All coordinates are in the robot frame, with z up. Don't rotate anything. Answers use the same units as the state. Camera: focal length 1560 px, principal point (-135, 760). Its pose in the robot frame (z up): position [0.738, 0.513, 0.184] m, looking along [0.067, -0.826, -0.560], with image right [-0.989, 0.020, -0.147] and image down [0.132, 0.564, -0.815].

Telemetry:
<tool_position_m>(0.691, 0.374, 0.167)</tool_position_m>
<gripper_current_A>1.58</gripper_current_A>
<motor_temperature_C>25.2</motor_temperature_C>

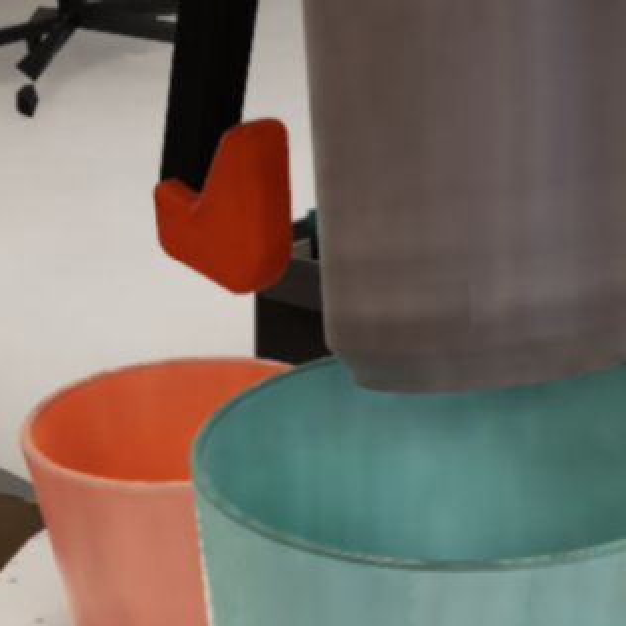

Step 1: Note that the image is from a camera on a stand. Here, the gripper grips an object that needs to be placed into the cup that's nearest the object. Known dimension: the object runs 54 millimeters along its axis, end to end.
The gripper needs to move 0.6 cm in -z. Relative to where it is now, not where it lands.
(0.000, 0.000, -0.006)
